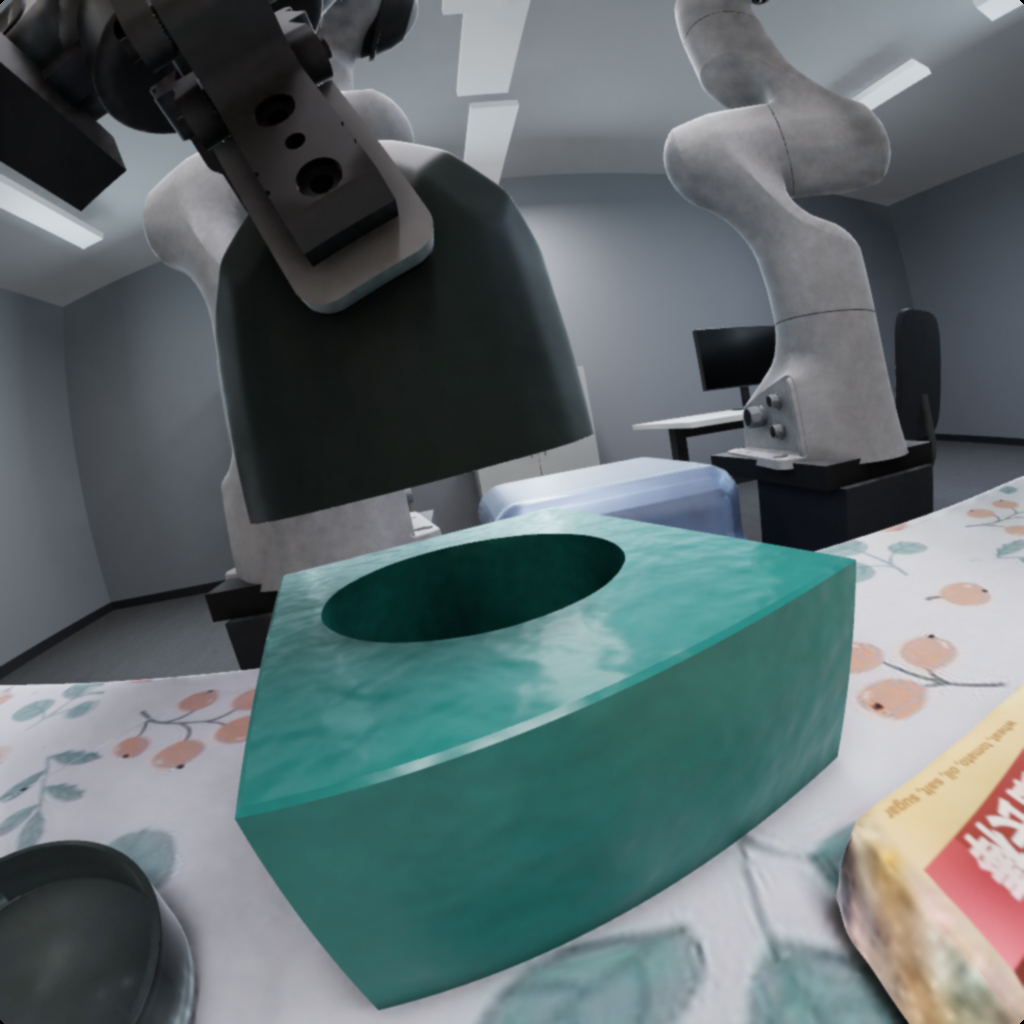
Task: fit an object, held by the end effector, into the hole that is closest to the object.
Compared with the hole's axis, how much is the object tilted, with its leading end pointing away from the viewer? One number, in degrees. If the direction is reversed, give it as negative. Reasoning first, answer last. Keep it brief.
Leading end at [421, 473]
30 mm back along its center line: [389, 342]
If it were straight, that would be at [396, 340]
The difference has a component of 0.3 px away from the viewer
At about 0.95 px/mm, that's 0.3 / 0.95 = 0.3 mm
Its top leans asin(0.3 / 30) = 1° that way, so its leading end points toward the viewer
So: -1
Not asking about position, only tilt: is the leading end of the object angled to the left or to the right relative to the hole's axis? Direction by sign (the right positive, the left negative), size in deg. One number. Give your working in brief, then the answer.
Leading end at [421, 473]
30 mm back along its center line: [389, 342]
If it were straight, that would be at [396, 340]
The difference has a component of 7.2 px to the left
At about 4.51 px/mm, that's 7.2 / 4.51 = 1.6 mm
Its top leans asin(1.6 / 30) = 3° that way, so its leading end points to the right
So: 3
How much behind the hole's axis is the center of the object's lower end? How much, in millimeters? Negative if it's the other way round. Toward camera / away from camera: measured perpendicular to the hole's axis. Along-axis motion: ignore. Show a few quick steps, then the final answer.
Leading end at [421, 473], hole at [470, 575]
Gap along the axis ≈ 30.2 mm
Pushed straight in, it lands at [448, 601]
Its miss has a component of 20.7 px toward the viewer
Scale that way ≈ 1.17 px/mm
Offset = 20.7 / 1.17 = 17.7 mm
So: -17.7
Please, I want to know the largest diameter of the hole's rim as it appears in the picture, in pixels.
309
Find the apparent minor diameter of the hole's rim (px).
91
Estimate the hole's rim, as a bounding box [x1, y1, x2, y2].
[321, 533, 623, 642]
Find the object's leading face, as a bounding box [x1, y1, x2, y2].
[250, 432, 594, 523]
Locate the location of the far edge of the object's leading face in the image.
[423, 466]
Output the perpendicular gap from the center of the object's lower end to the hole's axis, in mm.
18.9
